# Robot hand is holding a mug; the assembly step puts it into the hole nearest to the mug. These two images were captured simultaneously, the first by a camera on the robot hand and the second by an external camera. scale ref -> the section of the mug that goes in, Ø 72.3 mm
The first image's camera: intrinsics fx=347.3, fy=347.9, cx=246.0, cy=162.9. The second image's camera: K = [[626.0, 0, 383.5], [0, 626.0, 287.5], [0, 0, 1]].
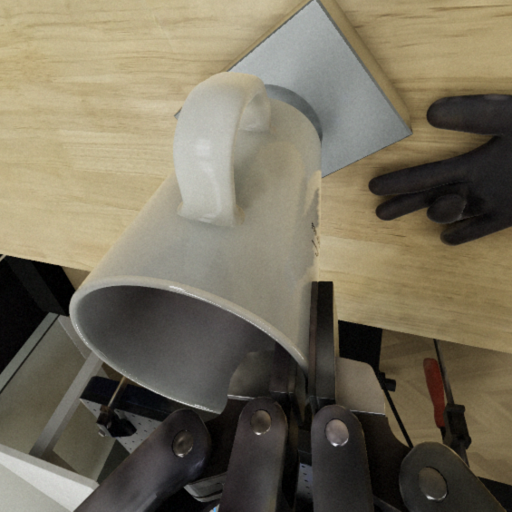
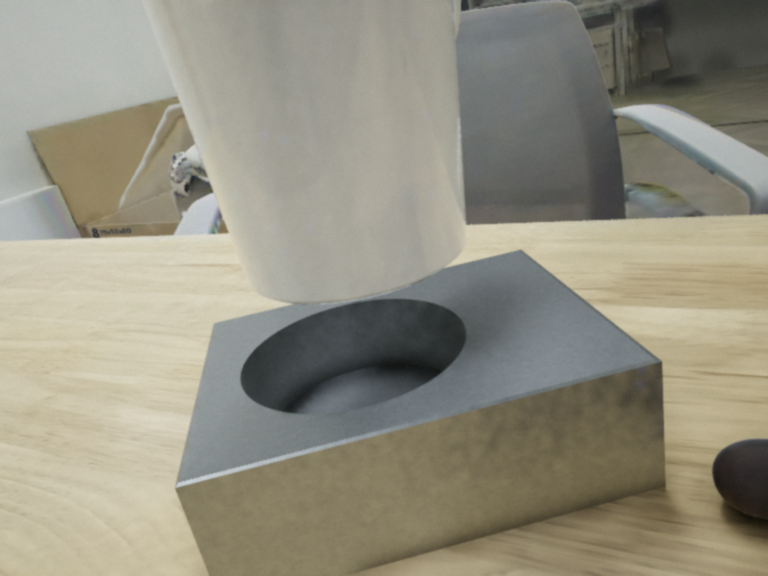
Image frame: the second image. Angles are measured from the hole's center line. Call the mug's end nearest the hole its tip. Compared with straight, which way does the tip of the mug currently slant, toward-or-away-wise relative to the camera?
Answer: Away from the camera
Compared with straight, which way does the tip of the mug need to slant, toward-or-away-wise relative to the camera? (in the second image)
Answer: Toward the camera
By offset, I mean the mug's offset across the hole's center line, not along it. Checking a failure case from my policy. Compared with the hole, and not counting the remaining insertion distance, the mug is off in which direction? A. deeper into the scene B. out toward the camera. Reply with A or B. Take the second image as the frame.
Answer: A
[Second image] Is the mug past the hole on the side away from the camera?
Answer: Yes
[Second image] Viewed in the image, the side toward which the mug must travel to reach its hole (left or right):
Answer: Left
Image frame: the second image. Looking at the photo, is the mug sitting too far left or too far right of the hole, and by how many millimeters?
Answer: Too far right, 7.8 mm
